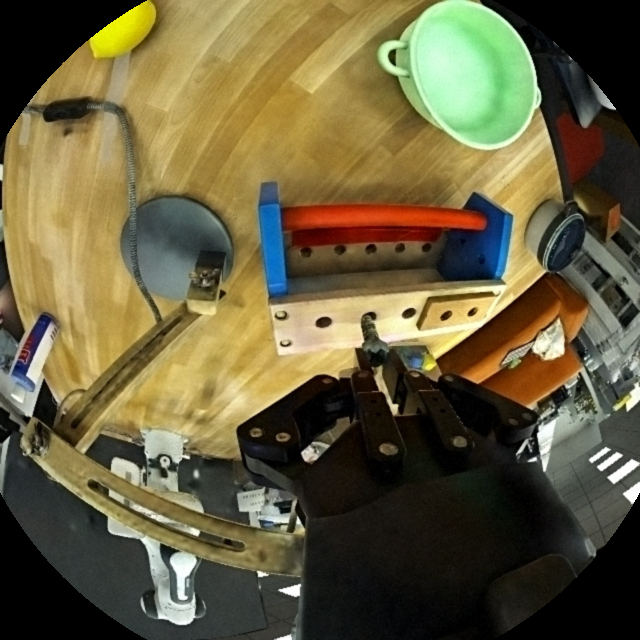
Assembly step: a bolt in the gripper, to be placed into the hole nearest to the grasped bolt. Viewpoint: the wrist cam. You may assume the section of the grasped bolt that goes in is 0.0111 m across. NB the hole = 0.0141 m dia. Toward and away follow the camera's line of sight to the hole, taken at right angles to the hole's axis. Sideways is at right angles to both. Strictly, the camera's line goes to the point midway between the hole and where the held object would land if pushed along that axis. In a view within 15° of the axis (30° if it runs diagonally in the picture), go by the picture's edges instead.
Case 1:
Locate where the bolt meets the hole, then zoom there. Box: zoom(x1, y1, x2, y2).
zoom(310, 290, 410, 390)
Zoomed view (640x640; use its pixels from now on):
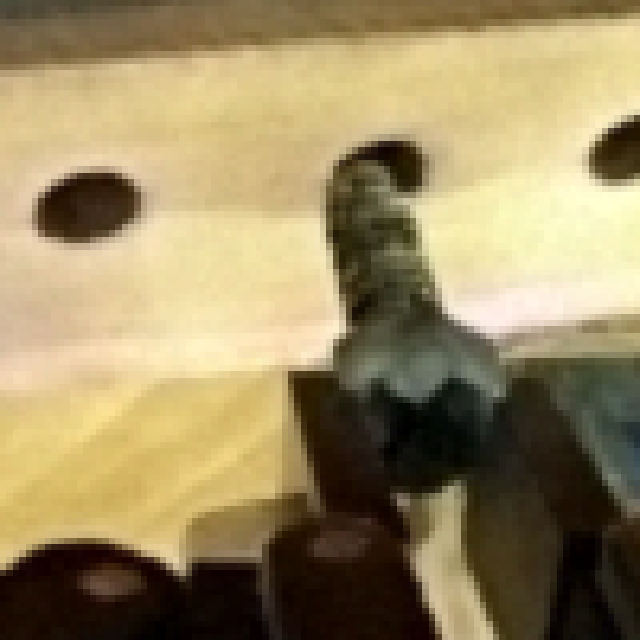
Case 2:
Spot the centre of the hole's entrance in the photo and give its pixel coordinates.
[377, 177]
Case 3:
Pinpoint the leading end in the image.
[360, 185]
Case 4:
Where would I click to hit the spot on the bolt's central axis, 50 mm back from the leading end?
[420, 425]
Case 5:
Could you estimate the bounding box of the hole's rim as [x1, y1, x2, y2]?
[329, 141, 426, 211]
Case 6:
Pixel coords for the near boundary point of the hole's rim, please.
[366, 146]
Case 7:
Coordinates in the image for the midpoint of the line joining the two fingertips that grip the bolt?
[407, 459]
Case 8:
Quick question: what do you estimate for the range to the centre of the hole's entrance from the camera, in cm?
22.3 cm
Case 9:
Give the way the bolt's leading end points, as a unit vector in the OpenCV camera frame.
[0.03, -0.51, 0.86]
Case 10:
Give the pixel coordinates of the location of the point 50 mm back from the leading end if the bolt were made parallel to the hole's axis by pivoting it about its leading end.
[480, 512]
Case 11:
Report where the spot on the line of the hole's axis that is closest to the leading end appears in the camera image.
[394, 219]
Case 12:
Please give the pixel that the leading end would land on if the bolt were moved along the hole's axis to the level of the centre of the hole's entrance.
[343, 142]
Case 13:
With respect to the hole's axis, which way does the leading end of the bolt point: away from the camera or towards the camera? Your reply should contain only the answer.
Away
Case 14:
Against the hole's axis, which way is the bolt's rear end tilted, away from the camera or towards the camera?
Towards
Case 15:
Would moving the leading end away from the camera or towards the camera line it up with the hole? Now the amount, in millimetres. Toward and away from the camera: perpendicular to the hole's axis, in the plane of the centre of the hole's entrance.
Away, 9.7 mm
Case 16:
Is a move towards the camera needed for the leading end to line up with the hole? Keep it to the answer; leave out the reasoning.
No
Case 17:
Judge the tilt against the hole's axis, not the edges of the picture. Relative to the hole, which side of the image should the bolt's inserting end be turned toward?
Left
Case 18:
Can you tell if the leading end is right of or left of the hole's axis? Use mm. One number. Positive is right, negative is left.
-2.6
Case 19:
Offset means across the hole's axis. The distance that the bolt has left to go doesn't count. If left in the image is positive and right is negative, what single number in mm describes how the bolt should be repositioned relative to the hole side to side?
-2.6 mm
